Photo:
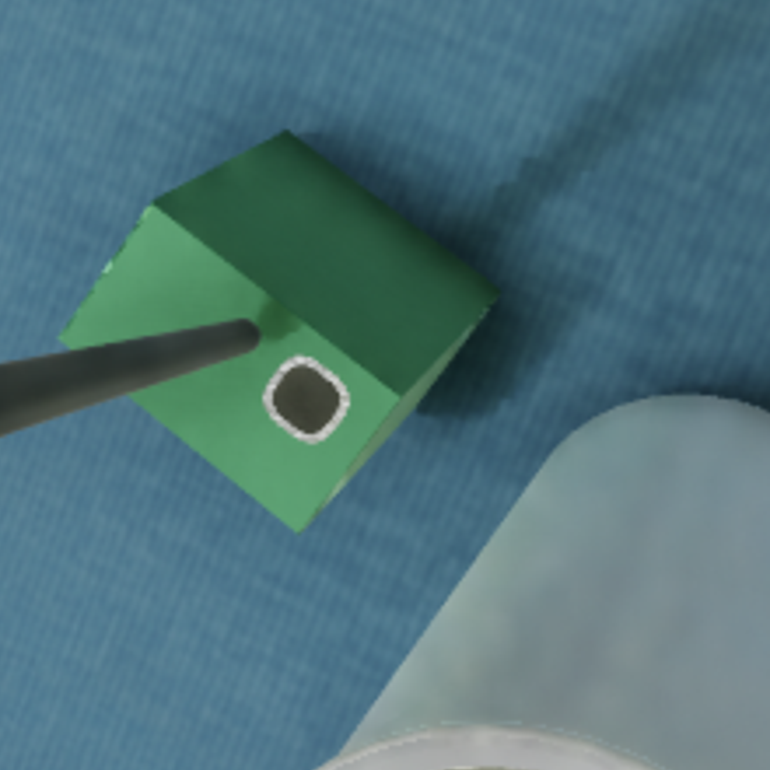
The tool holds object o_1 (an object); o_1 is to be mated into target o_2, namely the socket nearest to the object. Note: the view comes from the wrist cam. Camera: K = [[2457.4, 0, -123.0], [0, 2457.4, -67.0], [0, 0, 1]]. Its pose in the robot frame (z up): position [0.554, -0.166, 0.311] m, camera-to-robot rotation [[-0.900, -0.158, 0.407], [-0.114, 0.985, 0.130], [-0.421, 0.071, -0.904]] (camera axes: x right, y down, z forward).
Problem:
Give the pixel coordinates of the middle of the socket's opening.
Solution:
(306, 399)
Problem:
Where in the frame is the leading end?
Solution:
(247, 335)
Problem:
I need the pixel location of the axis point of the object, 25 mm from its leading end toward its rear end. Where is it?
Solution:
(154, 359)
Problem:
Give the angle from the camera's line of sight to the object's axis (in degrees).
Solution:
20.1
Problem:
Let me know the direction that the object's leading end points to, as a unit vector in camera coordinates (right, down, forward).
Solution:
[0.47, 0.06, 0.88]
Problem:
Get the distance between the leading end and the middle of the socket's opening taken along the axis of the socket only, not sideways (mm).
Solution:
4.8
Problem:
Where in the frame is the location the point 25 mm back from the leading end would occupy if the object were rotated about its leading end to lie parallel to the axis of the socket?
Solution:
(167, 396)
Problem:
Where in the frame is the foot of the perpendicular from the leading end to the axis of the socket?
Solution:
(293, 411)
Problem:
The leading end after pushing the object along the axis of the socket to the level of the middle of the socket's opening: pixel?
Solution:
(260, 324)
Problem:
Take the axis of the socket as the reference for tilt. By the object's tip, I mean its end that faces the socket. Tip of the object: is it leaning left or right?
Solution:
Right.
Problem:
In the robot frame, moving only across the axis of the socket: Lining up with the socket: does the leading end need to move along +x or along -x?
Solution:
-x
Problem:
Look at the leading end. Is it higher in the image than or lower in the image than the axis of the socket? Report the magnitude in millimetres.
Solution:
7.1 mm higher
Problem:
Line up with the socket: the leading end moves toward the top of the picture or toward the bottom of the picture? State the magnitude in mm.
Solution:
7.1 mm down
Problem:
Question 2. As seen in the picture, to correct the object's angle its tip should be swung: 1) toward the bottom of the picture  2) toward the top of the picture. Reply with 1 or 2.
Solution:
2
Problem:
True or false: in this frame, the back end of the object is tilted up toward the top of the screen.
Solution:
True
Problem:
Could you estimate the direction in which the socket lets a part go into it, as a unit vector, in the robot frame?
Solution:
[0.00, 0.00, -1.00]
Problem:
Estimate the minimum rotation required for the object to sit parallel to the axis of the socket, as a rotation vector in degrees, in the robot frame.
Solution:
[-7, -4, 0]
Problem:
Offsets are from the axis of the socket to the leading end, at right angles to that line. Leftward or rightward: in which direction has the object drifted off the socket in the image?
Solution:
Leftward
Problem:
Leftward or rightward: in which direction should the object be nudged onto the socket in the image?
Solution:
Rightward
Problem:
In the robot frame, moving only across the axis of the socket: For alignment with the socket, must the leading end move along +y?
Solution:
Yes
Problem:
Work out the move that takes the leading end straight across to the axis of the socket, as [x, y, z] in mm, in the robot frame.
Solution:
[-5.6, 6.5, 0.0]
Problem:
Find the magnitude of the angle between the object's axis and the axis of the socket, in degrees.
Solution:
7.9
